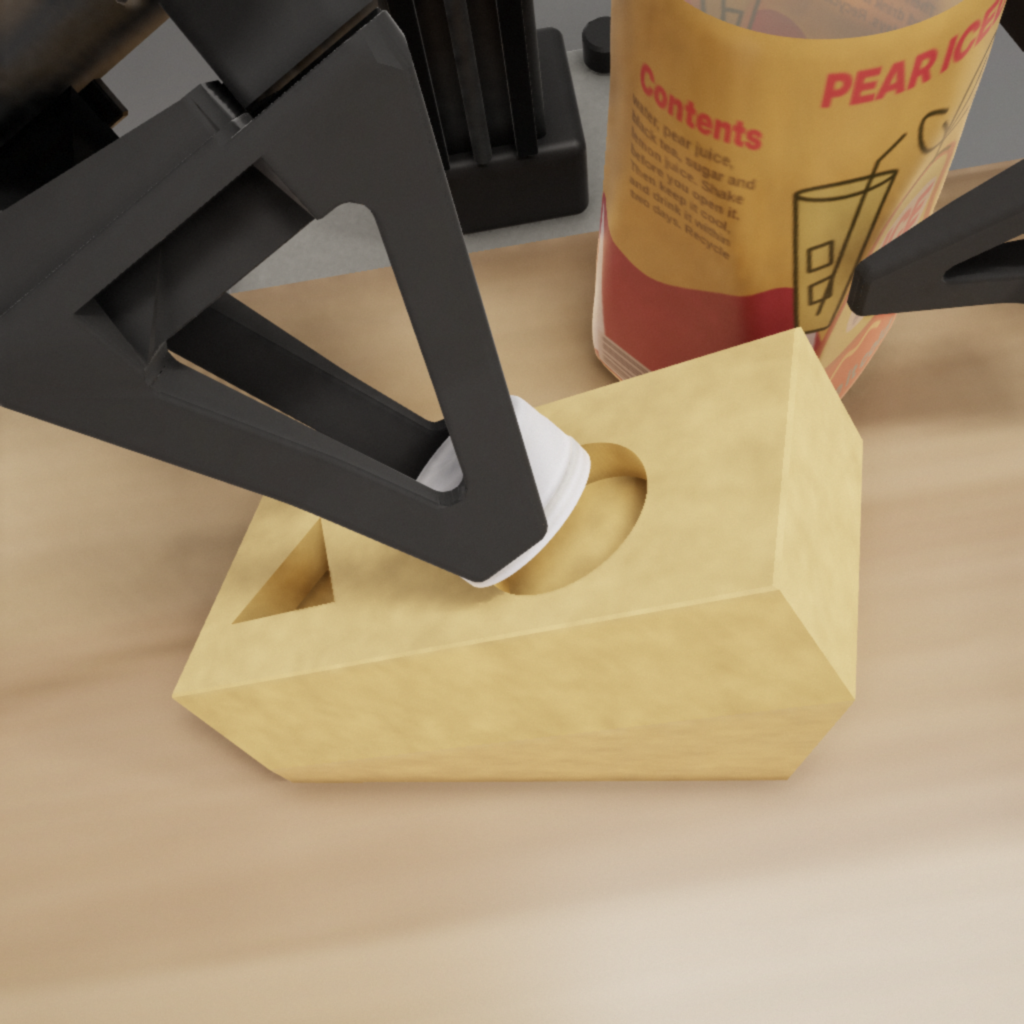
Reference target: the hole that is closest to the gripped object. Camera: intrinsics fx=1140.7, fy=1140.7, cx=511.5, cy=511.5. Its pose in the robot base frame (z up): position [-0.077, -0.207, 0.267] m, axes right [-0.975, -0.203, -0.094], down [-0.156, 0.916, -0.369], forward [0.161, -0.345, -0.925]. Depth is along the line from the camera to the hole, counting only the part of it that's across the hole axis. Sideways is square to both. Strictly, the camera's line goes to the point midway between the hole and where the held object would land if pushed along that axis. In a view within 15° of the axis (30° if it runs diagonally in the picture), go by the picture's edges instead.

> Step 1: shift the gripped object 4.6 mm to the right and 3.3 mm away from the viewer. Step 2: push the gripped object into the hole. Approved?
Not yet. Swing the gripped object's tail end 8° to the right and 15° toward the viewer, pivoting on its leading end. Then make that move, and push it straight in.
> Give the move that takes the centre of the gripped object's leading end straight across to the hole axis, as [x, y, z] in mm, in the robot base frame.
[-1.1, -5.5, -1.0]
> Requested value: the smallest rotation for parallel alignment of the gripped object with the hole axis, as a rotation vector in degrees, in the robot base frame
[-5, -17, -2]
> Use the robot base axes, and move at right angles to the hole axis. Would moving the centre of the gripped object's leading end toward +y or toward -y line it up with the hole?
-y
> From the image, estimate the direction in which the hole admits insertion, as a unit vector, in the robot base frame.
[-0.52, 0.26, -0.81]
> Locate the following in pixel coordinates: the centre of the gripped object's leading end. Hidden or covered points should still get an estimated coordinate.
(526, 516)
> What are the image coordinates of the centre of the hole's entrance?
(561, 515)
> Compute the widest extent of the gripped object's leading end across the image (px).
176 px
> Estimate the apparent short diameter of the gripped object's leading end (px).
62 px
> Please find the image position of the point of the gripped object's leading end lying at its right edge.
(586, 450)
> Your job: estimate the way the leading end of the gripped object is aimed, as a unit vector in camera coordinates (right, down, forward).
[0.71, 0.61, 0.34]
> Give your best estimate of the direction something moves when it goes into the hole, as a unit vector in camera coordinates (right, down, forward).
[0.53, 0.62, 0.58]
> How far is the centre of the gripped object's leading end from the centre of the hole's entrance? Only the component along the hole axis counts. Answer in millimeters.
7.1 mm
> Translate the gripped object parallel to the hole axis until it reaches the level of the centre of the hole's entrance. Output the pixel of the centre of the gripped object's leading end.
(548, 541)
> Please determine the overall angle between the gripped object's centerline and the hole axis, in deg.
17°
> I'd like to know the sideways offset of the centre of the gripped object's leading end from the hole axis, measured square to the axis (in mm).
5.7 mm
